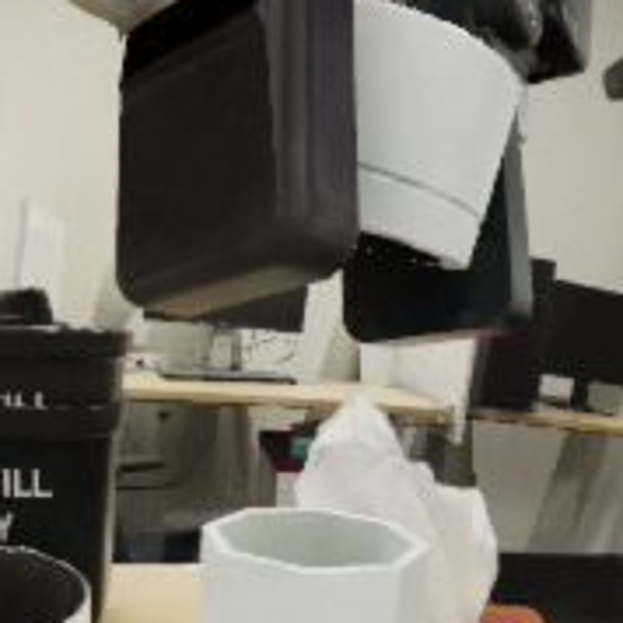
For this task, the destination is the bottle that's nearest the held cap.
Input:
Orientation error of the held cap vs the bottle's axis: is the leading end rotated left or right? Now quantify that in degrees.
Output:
left, 9.0°
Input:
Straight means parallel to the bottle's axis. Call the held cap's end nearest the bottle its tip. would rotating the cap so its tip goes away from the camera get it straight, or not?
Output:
no
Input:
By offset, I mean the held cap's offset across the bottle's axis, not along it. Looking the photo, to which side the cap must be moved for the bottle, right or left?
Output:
Right
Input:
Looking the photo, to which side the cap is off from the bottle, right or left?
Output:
Left
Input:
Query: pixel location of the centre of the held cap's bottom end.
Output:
[323, 232]
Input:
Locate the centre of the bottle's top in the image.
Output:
[314, 535]
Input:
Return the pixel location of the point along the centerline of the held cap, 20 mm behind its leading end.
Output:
[380, 54]
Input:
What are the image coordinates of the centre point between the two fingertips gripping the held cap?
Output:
[354, 316]
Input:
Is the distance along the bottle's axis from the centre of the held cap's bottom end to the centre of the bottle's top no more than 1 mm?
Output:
no
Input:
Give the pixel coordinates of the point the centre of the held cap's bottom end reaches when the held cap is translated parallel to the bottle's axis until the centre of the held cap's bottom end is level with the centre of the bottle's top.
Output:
[292, 533]
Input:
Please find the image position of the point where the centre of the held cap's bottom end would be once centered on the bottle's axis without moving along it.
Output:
[347, 234]
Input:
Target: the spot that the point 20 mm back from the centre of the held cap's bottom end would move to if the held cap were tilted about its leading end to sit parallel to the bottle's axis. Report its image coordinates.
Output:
[349, 51]
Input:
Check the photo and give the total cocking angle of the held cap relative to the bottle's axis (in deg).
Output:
9.3°
